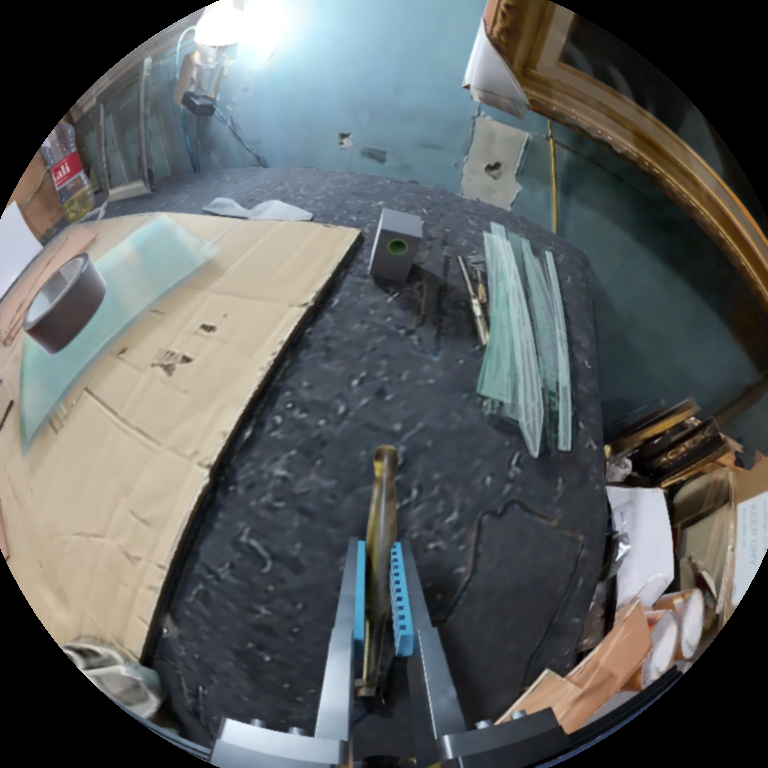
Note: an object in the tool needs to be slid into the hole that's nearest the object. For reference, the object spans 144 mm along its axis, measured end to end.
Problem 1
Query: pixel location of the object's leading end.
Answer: (387, 445)
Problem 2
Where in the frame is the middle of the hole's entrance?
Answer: (397, 247)
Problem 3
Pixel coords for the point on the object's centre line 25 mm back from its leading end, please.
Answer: (383, 503)
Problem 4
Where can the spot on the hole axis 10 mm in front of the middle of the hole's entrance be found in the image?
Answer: (397, 254)
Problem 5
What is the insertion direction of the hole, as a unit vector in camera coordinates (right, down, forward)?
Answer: [0.05, -0.87, 0.50]
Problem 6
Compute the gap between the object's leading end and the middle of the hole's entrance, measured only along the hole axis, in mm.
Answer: 146
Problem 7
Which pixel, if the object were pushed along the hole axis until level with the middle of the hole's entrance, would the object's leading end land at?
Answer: (396, 246)
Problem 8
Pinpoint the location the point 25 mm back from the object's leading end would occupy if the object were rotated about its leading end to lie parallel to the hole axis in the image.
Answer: (384, 503)
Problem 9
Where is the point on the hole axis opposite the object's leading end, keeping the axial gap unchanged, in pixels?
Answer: (388, 445)
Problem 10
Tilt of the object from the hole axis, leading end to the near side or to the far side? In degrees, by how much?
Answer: 12.0° to the near side
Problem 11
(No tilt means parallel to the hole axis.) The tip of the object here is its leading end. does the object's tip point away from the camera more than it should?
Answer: no
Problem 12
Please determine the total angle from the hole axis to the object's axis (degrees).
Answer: 12.0
